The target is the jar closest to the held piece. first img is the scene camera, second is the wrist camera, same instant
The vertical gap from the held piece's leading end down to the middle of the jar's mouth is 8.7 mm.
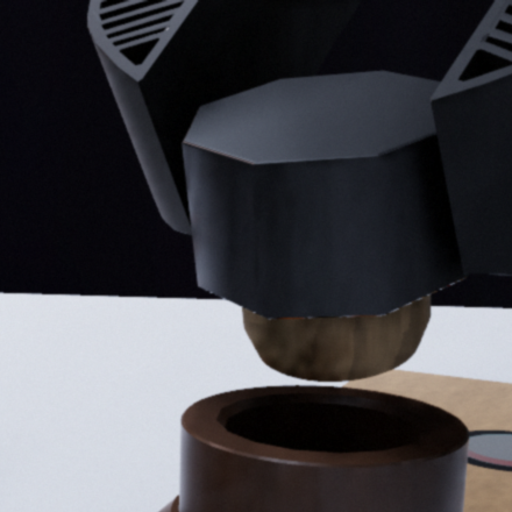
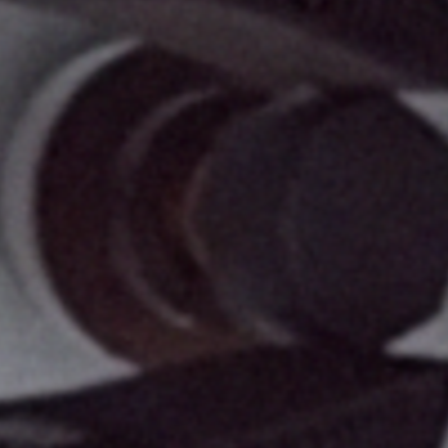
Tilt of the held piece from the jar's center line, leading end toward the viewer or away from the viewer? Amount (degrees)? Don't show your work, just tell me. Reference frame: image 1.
away, 15°
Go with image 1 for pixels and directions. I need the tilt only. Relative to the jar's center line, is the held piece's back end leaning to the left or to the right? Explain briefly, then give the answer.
Leading end at [337, 344]
20 mm back along its center line: [328, 189]
If it were straight, that would be at [345, 178]
The difference has a component of 16.7 px to the left
At about 8.84 px/mm, that's 16.7 / 8.84 = 1.9 mm
Its back end leans asin(1.9 / 20) = 5° that way, so its leading end points to the right
Answer: left
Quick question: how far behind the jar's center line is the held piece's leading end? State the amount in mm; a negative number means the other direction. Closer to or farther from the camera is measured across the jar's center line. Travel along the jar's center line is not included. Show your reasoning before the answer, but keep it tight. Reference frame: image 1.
Image 1: leading end at [337, 344], jar at [322, 420]
Image 2: leading end at [239, 214], jar at [239, 211]
Let g be the gap along the axis, d the offset away from image 1's camera, and s the offset to the right in image 1
s ≈ 1.3 mm
In image 1 it looks 9.3 mm out along the axis: 0.96 g + 0.28 d = 9.3
In image 2 it looks 0.0 mm out along the axis: 0.37 g - 0.83 d - 0.43 s = 0.0
Solving: g = 8.7 mm, d = 3.2 mm
Answer: 3.2
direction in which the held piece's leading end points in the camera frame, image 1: [0.15, 0.87, 0.46]
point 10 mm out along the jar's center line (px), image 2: [266, 214]
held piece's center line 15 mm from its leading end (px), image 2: [309, 217]
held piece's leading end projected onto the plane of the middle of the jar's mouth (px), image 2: [217, 211]
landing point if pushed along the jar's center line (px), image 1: [333, 413]
